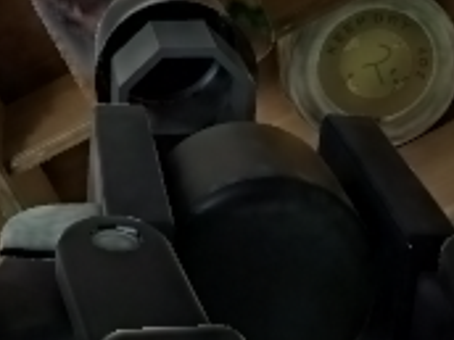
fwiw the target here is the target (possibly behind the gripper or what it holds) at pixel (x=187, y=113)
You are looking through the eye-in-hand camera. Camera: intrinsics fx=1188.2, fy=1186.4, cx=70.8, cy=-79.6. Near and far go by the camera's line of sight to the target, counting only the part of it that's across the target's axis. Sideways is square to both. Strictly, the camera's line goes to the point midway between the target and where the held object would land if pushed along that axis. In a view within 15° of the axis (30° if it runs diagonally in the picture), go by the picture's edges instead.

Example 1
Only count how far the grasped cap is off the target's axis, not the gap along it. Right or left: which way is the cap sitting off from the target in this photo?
right
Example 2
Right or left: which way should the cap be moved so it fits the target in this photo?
left
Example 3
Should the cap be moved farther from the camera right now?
No
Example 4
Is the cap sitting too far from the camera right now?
Yes
